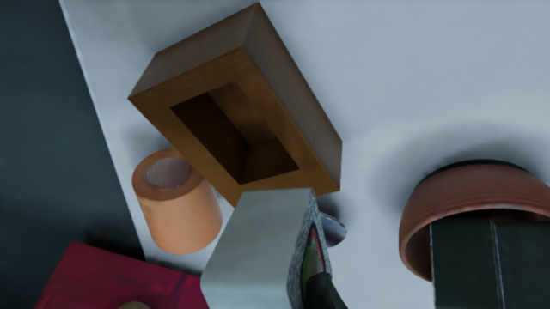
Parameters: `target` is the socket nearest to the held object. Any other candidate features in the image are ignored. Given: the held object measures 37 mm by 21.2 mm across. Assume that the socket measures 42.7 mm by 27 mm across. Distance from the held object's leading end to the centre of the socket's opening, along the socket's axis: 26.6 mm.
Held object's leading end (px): (291, 232)
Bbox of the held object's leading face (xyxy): [245, 184, 333, 273]
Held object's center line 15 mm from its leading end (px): (280, 267)
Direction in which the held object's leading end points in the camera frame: [0.24, -0.52, 0.82]
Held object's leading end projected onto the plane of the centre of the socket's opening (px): (299, 169)
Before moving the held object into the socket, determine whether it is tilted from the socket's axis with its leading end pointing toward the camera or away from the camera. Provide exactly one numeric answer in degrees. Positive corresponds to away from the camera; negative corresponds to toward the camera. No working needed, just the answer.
12.8
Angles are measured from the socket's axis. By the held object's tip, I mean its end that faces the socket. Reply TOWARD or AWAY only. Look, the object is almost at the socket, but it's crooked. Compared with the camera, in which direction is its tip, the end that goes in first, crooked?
AWAY
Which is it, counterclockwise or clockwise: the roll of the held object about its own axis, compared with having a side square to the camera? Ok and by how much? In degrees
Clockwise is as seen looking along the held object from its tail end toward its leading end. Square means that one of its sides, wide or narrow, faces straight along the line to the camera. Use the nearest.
Counterclockwise, 24.6°
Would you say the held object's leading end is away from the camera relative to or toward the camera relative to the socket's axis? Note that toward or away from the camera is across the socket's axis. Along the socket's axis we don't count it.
Away
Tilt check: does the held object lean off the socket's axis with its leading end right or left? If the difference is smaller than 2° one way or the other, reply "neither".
Right
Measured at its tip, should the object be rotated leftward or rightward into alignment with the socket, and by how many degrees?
Leftward, 7.5°
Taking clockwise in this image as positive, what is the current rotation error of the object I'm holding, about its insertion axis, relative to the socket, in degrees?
+13.9°
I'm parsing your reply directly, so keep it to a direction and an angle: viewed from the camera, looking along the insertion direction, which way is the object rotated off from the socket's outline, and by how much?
clockwise 13.9°
